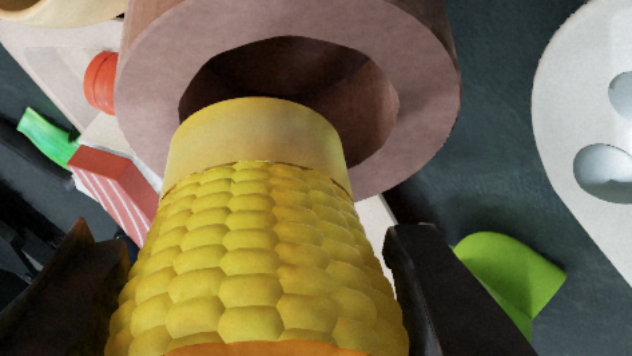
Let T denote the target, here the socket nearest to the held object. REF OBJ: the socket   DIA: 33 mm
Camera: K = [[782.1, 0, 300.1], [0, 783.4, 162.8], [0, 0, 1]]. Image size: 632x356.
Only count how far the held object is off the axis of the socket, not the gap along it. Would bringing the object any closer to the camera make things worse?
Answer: No
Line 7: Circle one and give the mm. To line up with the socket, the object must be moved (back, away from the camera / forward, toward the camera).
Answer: Forward, toward the camera, 4.1 mm
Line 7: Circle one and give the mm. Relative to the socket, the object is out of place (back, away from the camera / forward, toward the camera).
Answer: Back, away from the camera, 4.1 mm
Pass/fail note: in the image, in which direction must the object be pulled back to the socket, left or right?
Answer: Right
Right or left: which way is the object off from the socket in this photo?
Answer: It's off to the left.
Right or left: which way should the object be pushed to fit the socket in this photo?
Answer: It should be pushed to the right.
